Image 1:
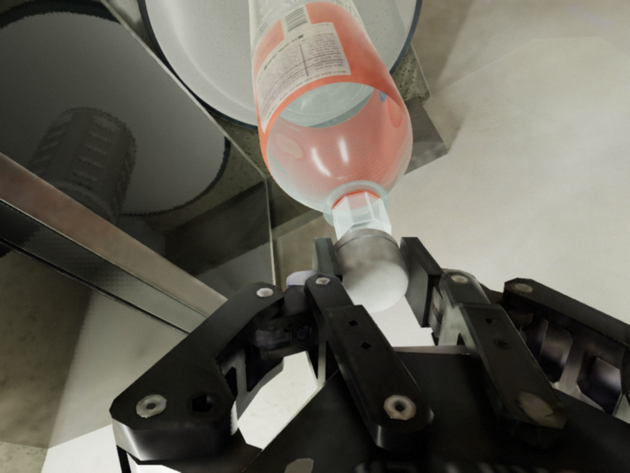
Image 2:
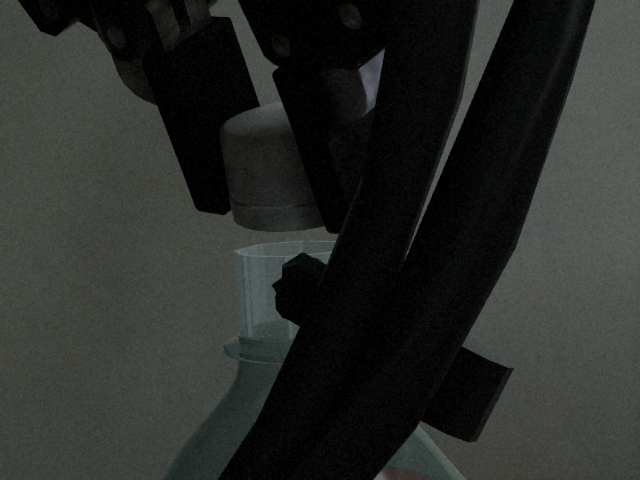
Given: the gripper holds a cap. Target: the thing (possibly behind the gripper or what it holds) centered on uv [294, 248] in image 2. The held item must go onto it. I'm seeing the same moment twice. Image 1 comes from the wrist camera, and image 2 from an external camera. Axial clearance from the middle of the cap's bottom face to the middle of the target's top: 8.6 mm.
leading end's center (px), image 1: (364, 257)
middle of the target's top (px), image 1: (364, 238)
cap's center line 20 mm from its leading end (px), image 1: (372, 288)
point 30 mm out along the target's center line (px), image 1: (380, 294)
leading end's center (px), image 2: (305, 206)
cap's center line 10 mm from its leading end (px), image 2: (298, 161)
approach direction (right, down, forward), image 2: [0.05, 0.99, 0.12]
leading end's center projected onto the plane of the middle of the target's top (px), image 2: (308, 247)
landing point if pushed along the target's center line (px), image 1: (360, 242)
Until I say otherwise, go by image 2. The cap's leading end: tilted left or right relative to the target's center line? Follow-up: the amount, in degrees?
right, 6 degrees
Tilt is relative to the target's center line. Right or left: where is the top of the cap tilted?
left
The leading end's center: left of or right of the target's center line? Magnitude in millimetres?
right, 3 mm
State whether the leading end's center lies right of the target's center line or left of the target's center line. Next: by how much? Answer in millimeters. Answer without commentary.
right, 3 mm
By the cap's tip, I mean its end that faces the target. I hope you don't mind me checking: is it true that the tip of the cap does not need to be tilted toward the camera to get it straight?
No
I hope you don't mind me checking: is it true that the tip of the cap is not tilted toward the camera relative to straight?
Yes
